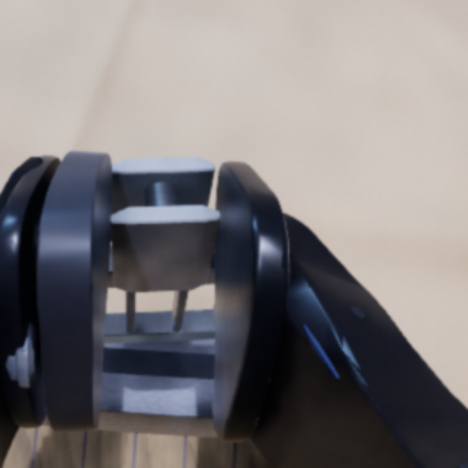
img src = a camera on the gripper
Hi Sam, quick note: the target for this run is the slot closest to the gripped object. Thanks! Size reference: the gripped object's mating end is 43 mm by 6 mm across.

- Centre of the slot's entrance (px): (157, 363)
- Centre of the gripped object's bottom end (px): (152, 336)
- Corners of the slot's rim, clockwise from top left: (77, 345), (239, 355), (239, 380), (74, 370)
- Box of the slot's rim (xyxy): [74, 345, 239, 380]
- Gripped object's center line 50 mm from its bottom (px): (160, 236)
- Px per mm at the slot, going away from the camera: 3.5
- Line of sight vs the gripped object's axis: 21°
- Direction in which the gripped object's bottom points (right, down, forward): [-0.01, 0.52, 0.85]
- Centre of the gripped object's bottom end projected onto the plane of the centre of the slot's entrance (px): (150, 355)
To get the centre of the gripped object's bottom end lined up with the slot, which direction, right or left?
Right
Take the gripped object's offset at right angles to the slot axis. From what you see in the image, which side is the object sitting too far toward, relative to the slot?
The left
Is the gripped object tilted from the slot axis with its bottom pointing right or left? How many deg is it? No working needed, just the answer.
0°
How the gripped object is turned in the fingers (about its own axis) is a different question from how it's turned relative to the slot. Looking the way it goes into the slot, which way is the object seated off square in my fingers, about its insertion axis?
Counterclockwise
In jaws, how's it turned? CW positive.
-5°
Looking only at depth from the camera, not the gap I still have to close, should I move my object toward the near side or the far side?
Toward the near side.
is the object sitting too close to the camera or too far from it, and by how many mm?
too far from the camera, 2.2 mm
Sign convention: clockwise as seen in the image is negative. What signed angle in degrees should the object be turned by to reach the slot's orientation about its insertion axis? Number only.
-6
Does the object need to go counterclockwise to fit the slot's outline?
No
